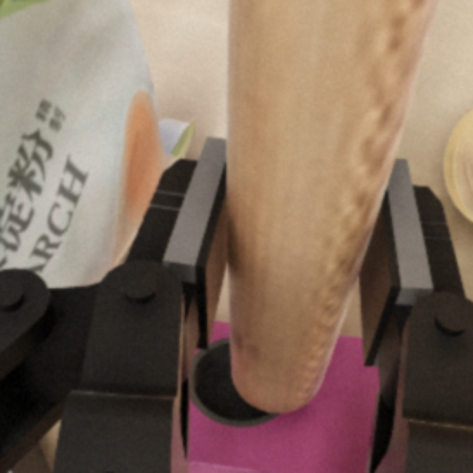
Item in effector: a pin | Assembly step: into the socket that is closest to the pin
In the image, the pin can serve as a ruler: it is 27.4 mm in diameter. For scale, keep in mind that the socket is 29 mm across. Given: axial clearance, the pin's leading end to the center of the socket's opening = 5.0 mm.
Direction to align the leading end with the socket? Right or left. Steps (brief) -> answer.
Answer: Leading end at (277, 372), socket at (240, 379)
Gap along the axis ≈ 5.0 mm
Pushed straight in, it lands at (275, 380)
Its miss has a component of 35.6 px right
Scale that way ≈ 3.27 px/mm
Offset = 35.6 / 3.27 = 10.9 mm
Final answer: left
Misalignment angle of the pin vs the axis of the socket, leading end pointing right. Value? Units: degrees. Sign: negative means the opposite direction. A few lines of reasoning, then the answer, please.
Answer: Leading end at (277, 372)
50 mm back along its center line: (289, 290)
If it were straight, that would be at (293, 261)
The difference has a component of 2.1 px left
At about 4.33 px/mm, that's 2.1 / 4.33 = 0.5 mm
Its back end leans asin(0.5 / 50) = 1° that way, so its leading end points right
Final answer: 1
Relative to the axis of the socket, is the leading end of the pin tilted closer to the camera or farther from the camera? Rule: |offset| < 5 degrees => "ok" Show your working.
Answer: If it were straight, the pin would be seen about 32° from end-on
It's seen about 22° from end-on
Its back end leans 32 - 22 = 10° closer to the camera, so its leading end points farther from the camera
Final answer: farther
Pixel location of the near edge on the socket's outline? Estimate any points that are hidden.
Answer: (235, 420)
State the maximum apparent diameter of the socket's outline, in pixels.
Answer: 95
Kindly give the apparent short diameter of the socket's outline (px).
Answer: 78
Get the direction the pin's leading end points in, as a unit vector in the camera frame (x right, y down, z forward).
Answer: [-0.10, 0.75, 0.66]
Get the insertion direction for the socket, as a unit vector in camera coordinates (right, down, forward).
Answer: [-0.12, 0.85, 0.52]
